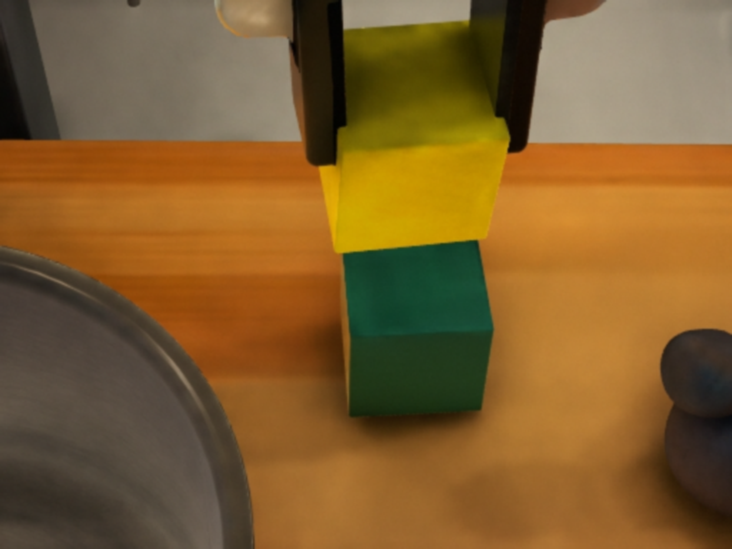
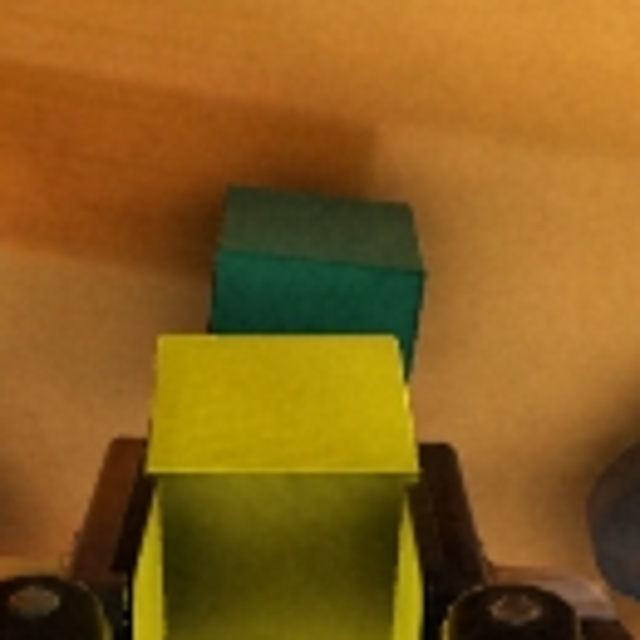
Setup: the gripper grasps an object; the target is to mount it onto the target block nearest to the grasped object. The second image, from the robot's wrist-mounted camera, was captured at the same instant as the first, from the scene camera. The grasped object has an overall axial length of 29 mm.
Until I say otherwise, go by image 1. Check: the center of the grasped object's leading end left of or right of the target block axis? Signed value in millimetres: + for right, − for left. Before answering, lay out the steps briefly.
Leading end at (397, 187), target block at (415, 277)
Gap along the axis ≈ 26.0 mm
Pushed straight on, it lands at (393, 274)
Its miss has a component of 22.3 px left
Scale that way ≈ 4.81 px/mm
Offset = 22.3 / 4.81 = 4.6 mm
Answer: -4.6
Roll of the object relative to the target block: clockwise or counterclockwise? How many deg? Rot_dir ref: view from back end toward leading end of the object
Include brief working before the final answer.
Across its leading end, its midline runs from (323, 194) to (470, 180)
Matched to the target block, that would run from (322, 188) to (472, 186)
So it's rolled about 5° counterclockwise
Answer: 5 deg counterclockwise
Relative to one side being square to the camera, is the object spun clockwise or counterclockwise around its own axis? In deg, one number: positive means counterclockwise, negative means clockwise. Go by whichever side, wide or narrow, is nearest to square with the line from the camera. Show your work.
Across its leading end, its midline runs from (323, 194) to (470, 180)
Square to the camera, that would run from (323, 177) to (472, 197)
So it's rolled about 16° counterclockwise
Answer: 16
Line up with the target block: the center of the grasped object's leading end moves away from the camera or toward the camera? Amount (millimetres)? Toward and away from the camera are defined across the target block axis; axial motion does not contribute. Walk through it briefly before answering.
Image 1: leading end at (397, 187), target block at (415, 277)
Image 2: leading end at (276, 432), target block at (309, 357)
Let g be the gap along the axis, d the offset away from image 1's camera, and s the offset to the right in image 1
s ≈ -4.6 mm
In image 1 it looks 17.1 mm out along the axis: 0.65 g + 0.76 d + 0.01 s = 17.1
In image 2 it looks 9.4 mm out along the axis: 0.42 g - 0.87 d + 0.25 s = 9.4
Solving: g = 25.9 mm, d = 0.4 mm
Answer: 0.4 mm toward
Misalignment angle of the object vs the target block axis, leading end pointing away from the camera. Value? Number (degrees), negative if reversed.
6
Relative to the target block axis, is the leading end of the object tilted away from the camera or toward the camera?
Away
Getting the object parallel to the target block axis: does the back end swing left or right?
Left
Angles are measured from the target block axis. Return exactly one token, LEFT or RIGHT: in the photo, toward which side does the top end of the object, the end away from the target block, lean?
RIGHT
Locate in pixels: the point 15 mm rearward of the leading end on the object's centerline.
(404, 136)
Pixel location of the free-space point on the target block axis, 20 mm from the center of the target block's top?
(420, 211)
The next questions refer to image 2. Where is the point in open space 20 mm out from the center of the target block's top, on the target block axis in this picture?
(310, 421)
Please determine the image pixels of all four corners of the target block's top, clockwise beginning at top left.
(215, 248), (428, 271), (398, 458), (195, 437)
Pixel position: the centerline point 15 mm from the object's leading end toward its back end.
(278, 502)
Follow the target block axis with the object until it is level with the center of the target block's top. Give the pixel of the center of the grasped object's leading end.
(278, 346)
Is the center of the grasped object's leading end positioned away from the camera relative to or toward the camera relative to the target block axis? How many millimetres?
1.6 mm toward
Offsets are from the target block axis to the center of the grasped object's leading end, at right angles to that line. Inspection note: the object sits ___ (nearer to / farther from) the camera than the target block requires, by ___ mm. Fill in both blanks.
Nearer to, 1.6 mm
